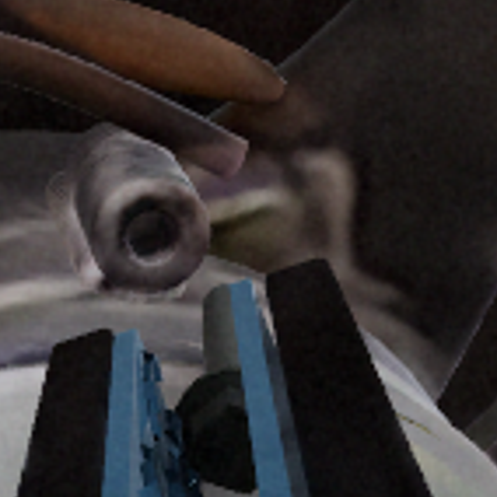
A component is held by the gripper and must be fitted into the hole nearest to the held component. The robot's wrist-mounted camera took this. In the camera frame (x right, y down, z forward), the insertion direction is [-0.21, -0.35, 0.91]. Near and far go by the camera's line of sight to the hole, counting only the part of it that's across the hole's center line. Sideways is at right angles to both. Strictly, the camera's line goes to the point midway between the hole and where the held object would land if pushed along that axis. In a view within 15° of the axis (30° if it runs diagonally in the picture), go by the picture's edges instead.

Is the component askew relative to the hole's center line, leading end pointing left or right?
Right

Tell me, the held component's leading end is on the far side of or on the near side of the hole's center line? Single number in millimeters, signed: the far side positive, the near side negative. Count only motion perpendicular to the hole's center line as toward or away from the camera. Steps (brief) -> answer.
Leading end at [227, 306], hole at [151, 237]
Gap along the axis ≈ 10.9 mm
Pushed straight in, it lands at [208, 271]
Its miss has a component of 55.2 px to the far side
Scale that way ≈ 7.57 px/mm
Offset = 55.2 / 7.57 = 7.3 mm
Final answer: 7.3

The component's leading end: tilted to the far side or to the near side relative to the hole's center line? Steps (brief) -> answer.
Leading end at [227, 306]
30 mm back along its center line: [235, 408]
If it were straight, that would be at [290, 426]
The difference has a component of 38.0 px to the near side
At about 8.96 px/mm, that's 38.0 / 8.96 = 4.2 mm
Its tail end leans asin(4.2 / 30) = 8° that way, so its leading end points to the far side
Final answer: Far side

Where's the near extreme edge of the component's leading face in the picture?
[216, 283]

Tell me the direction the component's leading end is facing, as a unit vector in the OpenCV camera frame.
[-0.03, -0.28, 0.96]

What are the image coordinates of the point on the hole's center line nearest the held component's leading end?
[167, 271]
